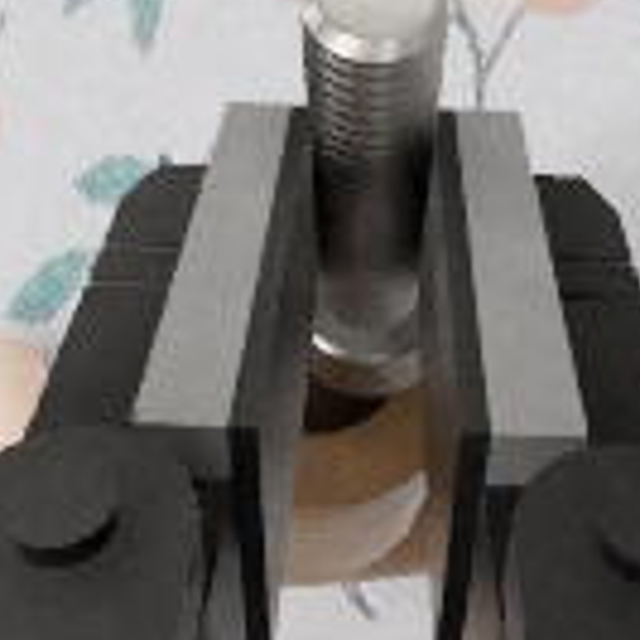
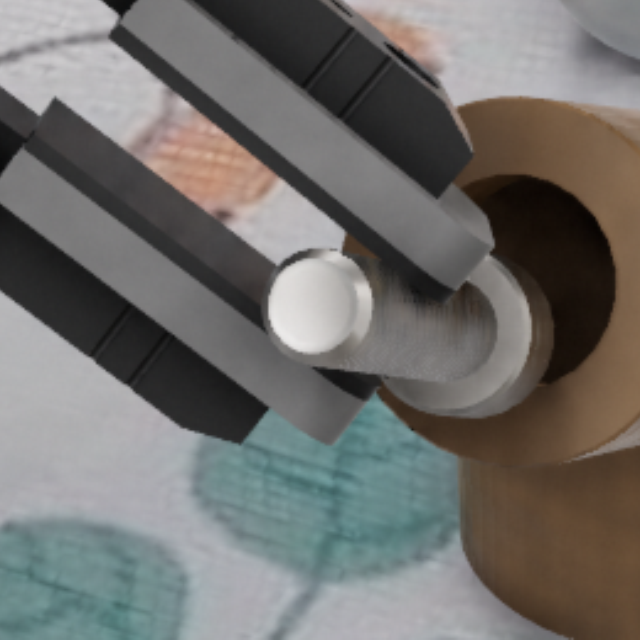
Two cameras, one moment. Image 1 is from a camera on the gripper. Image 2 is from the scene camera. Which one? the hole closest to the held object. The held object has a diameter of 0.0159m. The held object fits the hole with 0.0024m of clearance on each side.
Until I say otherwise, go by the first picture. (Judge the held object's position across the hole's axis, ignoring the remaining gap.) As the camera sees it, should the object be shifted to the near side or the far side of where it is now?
the near side
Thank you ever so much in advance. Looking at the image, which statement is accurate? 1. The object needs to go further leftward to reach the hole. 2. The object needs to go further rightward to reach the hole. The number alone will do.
1
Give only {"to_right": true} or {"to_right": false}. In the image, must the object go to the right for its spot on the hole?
{"to_right": false}
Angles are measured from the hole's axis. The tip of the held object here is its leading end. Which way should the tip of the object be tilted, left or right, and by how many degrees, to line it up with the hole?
Left, 5 degrees
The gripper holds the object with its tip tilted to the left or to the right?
The tip is tilted to the right.
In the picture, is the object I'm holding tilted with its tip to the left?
No
